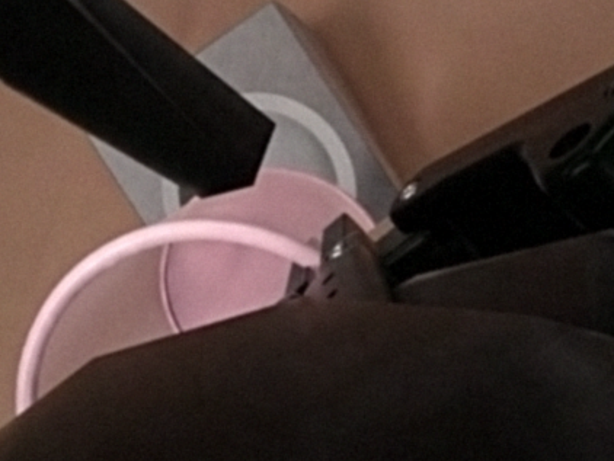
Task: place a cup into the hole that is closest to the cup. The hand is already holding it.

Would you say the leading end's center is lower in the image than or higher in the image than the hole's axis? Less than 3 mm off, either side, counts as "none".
Lower
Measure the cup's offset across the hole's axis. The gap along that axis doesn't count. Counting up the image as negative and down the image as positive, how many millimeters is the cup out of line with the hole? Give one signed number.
+14.6 mm
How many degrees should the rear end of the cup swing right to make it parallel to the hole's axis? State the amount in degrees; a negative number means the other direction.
-2
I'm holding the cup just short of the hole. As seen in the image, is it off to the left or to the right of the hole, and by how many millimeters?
To the right, 30.3 mm
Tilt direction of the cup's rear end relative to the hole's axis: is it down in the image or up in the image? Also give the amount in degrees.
Down, 3 deg
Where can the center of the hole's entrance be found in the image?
(257, 191)
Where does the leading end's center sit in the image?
(276, 279)
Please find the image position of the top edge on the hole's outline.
(256, 109)
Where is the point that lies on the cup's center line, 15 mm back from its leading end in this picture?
(269, 294)
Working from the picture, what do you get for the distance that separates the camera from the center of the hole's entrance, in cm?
36.2 cm
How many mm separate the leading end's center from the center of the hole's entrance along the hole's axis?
Hard to tell at this size: probably 98 to 135 mm. A closer look would settle it.
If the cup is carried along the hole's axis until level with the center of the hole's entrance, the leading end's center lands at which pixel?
(315, 221)
